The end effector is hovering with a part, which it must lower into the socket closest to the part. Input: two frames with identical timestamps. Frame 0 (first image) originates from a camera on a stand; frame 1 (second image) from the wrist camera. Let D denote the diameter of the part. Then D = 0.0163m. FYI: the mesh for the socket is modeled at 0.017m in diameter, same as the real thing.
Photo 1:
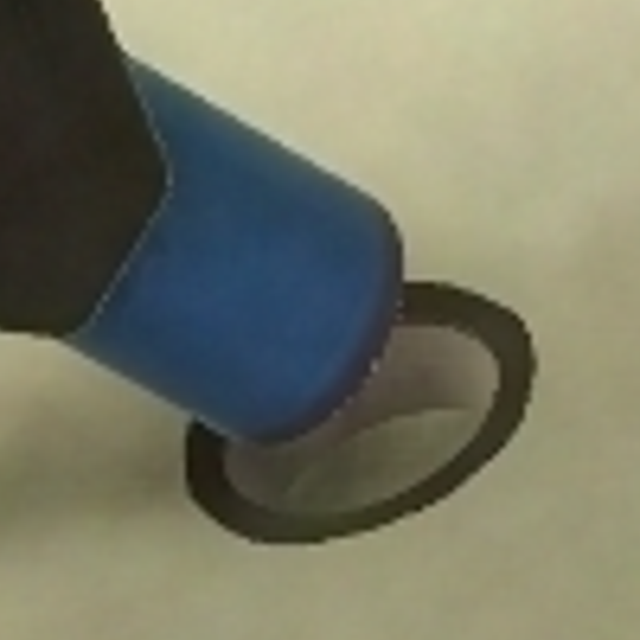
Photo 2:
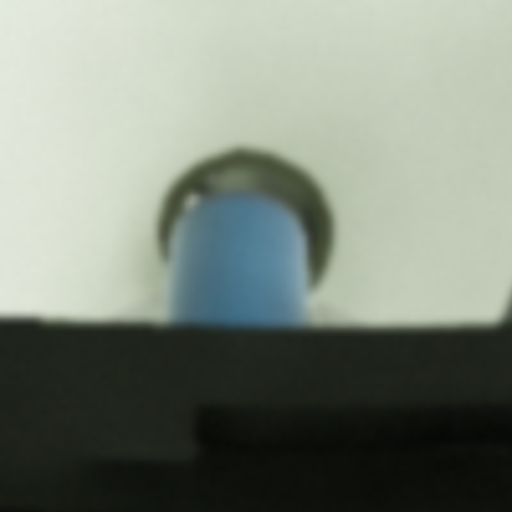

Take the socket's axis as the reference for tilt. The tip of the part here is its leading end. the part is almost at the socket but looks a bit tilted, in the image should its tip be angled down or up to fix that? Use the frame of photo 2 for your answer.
its tip should be angled down.
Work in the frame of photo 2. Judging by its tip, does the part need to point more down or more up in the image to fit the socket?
down
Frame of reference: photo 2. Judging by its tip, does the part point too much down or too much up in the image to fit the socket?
up
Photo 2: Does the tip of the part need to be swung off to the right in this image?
Yes.
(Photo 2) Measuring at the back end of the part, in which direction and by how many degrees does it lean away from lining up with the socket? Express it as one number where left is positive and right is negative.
-5.0°
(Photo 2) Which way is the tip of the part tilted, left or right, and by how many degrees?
Left, 5.0 degrees
